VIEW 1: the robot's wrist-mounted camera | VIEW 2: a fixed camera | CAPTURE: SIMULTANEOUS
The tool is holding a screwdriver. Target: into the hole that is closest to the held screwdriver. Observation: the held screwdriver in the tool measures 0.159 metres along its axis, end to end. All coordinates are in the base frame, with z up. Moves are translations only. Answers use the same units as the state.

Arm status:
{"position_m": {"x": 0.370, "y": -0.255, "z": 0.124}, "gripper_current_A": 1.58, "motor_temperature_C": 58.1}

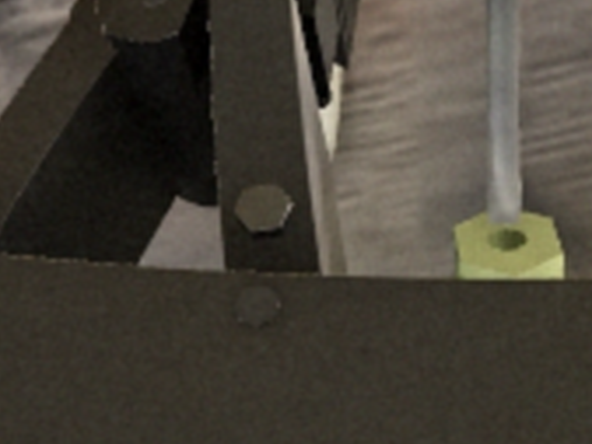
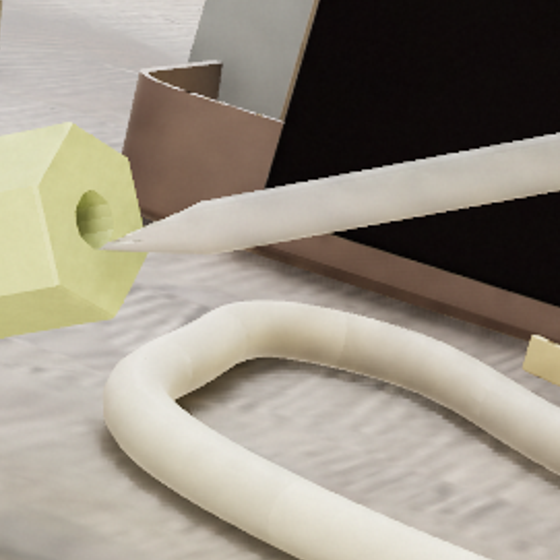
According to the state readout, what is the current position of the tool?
{"x": 0.370, "y": -0.255, "z": 0.124}
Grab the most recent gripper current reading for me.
1.58 A
